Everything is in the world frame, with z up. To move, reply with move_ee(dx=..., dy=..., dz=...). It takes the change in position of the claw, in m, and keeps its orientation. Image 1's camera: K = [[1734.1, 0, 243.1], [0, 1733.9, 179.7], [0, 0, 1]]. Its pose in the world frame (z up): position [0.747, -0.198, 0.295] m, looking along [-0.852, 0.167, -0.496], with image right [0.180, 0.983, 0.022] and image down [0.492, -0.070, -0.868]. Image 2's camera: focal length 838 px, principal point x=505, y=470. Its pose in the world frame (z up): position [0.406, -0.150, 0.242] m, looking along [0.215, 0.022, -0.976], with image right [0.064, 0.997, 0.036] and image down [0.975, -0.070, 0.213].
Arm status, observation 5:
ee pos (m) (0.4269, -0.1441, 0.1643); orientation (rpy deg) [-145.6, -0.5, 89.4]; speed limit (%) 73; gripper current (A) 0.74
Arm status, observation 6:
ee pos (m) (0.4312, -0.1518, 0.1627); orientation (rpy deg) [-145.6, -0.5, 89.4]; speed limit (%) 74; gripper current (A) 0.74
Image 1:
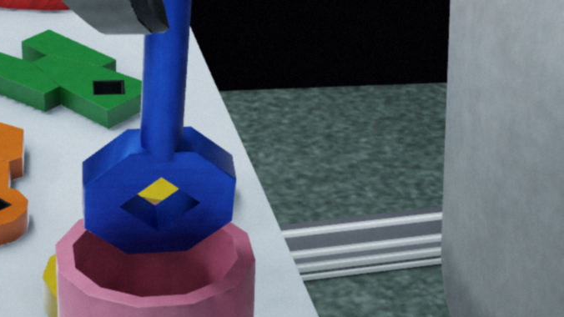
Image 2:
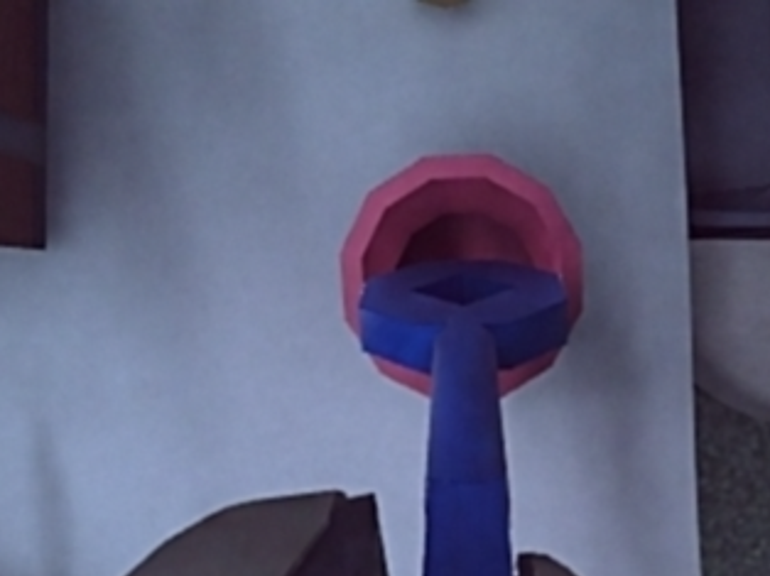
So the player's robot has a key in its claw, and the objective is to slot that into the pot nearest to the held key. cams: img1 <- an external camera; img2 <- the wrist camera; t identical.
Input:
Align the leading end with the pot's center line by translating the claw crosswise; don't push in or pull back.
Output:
move_ee(dx=0.0001, dy=-0.0001, dz=0.0000)
